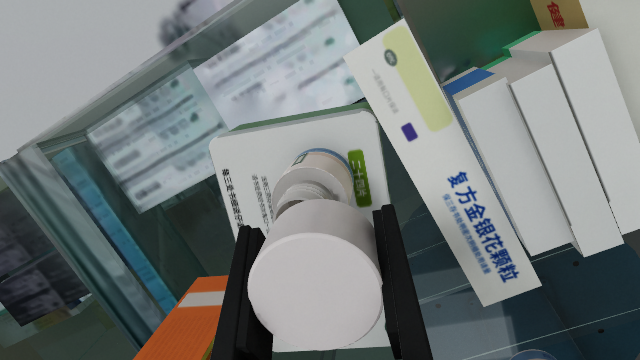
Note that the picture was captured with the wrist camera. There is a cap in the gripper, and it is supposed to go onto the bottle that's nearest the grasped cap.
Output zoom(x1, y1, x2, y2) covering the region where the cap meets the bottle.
zoom(220, 90, 470, 340)
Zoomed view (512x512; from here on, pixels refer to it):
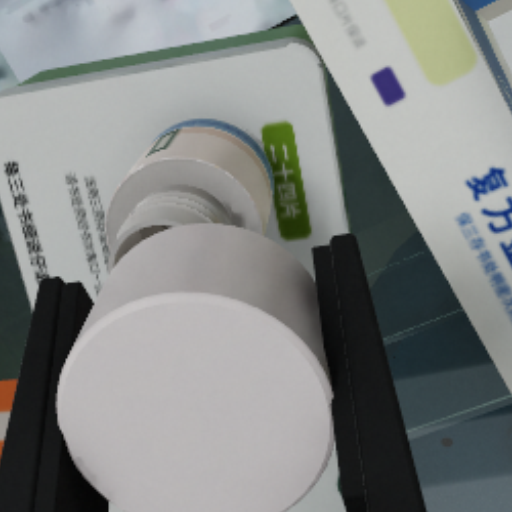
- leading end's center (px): [211, 331]
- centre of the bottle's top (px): [163, 273]
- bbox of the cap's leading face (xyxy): [96, 222, 329, 430]
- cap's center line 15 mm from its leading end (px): [202, 378]
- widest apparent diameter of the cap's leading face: 234 px
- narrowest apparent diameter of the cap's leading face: 206 px
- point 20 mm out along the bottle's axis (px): [144, 315]
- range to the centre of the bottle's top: 18.7 cm
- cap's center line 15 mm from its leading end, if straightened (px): [197, 378]
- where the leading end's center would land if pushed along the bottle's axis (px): [238, 238]
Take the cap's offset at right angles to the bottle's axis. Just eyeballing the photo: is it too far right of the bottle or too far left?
It's too far right.
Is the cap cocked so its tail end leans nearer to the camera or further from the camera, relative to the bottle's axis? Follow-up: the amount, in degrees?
nearer, 1°
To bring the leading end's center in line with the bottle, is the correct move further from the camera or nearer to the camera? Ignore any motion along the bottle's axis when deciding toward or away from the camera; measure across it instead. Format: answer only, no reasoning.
further
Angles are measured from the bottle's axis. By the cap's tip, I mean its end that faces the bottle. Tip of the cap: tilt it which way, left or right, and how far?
3° to the right
